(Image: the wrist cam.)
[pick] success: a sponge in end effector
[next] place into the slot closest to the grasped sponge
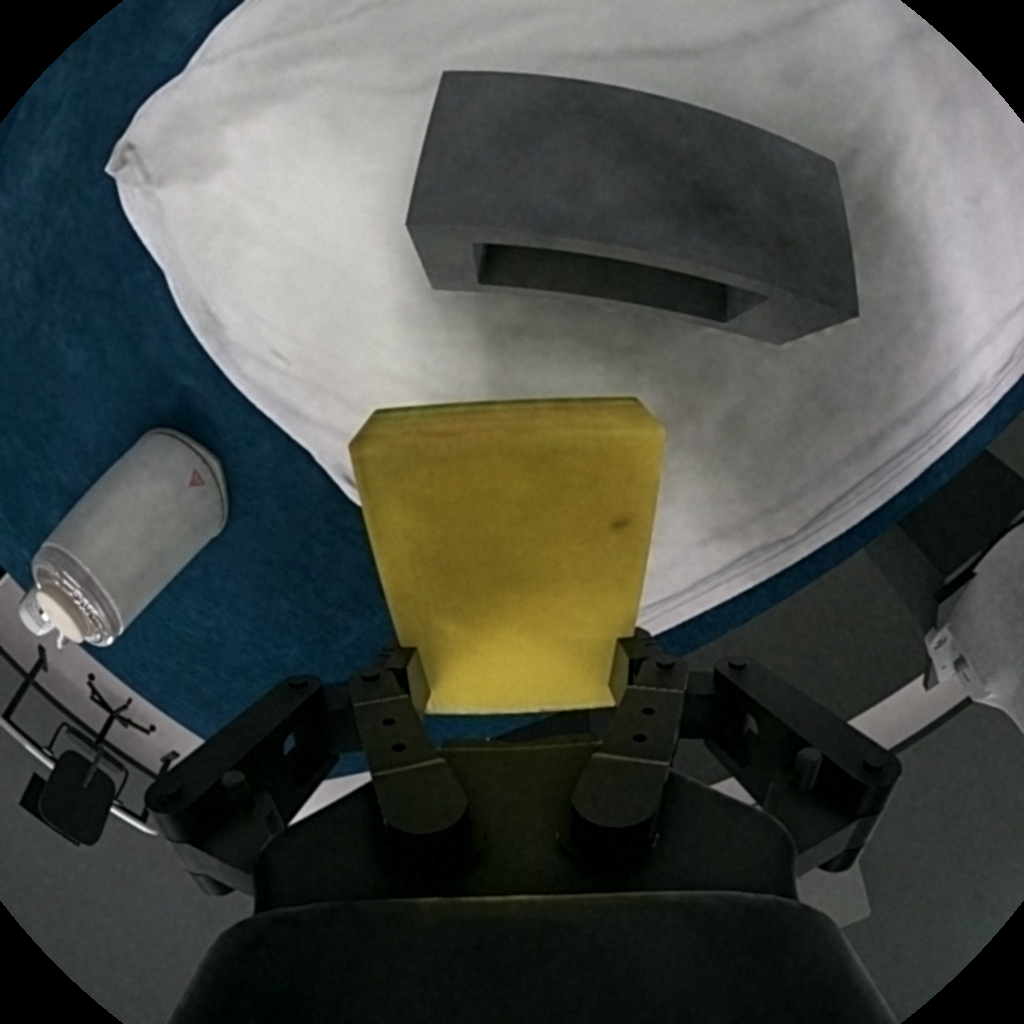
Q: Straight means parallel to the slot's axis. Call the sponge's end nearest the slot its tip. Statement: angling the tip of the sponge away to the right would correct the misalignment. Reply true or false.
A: true

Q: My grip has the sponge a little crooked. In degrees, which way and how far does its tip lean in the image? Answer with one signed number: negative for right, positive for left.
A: 5°

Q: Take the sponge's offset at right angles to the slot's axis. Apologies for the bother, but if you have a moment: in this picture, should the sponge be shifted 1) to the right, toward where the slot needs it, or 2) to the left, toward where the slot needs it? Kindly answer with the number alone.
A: 1

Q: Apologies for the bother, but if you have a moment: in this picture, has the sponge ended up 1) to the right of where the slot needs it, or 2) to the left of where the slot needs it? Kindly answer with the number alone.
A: 2

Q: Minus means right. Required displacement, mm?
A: -24.8 mm

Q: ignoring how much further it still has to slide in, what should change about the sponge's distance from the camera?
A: make it farther

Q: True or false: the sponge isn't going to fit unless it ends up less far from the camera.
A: False

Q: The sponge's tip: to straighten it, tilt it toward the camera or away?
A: Away, by 26°.

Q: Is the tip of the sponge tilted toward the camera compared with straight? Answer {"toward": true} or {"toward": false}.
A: {"toward": true}
